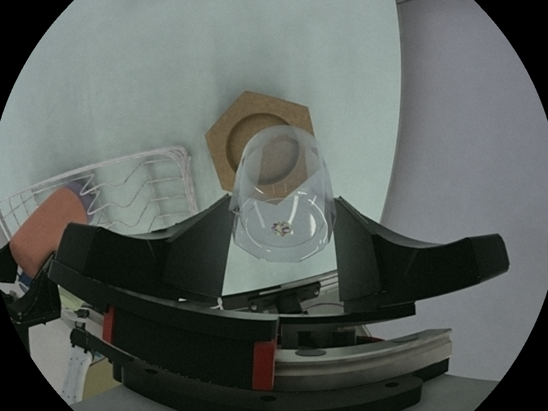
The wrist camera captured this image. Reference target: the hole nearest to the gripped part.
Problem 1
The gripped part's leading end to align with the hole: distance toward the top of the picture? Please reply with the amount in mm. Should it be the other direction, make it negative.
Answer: 9.3
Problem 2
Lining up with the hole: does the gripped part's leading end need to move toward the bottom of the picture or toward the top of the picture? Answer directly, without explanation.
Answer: up
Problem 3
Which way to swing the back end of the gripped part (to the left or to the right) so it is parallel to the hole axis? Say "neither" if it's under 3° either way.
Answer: neither
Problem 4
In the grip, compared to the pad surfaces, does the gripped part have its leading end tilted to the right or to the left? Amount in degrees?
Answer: 0.1° right
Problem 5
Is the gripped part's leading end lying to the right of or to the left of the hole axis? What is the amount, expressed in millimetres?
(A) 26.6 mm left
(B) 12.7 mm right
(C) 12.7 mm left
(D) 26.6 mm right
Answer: D
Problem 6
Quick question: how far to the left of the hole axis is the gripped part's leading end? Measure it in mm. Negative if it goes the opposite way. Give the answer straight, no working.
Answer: -26.6
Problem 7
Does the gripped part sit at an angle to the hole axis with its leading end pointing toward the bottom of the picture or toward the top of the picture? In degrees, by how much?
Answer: 12.7° up
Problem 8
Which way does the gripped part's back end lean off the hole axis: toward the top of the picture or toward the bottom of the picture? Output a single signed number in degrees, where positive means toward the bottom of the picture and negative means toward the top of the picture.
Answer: 12.7
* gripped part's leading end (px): (283, 165)
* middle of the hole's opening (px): (261, 149)
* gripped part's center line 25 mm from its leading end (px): (283, 177)
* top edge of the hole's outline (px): (261, 112)
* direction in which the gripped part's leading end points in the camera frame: [0.06, -0.61, 0.79]
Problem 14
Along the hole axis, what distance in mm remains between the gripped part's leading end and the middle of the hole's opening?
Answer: Can't tell exactly when looking along the axis: roughly 31 to 54 mm. A look from the side would help.
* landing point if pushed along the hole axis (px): (284, 158)
